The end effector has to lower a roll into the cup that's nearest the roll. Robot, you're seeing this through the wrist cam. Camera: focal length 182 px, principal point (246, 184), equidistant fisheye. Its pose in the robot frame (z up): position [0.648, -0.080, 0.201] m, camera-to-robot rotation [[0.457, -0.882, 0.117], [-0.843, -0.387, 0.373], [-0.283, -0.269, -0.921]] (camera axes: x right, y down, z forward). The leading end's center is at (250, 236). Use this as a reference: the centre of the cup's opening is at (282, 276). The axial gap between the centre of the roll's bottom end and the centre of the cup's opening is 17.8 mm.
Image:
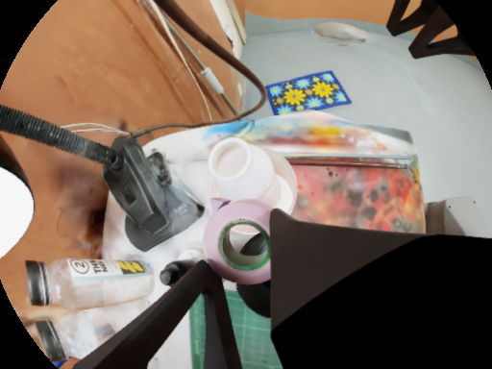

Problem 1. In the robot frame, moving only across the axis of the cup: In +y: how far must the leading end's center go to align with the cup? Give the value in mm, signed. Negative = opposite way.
-26.8

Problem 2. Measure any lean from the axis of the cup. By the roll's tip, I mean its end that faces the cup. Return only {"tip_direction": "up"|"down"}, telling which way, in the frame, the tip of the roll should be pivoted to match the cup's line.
{"tip_direction": "down"}

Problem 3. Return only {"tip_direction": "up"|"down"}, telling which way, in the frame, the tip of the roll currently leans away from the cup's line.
{"tip_direction": "up"}

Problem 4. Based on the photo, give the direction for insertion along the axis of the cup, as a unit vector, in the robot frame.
[0.00, 0.00, -1.00]

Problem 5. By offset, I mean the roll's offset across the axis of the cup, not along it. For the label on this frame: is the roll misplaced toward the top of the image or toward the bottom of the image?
Top

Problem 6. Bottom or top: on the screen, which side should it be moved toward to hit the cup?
bottom

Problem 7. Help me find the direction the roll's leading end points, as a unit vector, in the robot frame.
[0.19, 0.17, -0.97]

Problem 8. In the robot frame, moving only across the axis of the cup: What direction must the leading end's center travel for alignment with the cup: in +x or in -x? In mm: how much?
-x, 15.3 mm

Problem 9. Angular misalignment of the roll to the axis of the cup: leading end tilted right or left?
Left

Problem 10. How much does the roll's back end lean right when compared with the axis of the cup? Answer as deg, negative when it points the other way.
3
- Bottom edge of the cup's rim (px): (281, 319)
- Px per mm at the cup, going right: 1.6
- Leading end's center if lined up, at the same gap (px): (279, 283)
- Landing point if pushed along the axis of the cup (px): (257, 236)
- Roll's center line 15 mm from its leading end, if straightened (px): (241, 236)
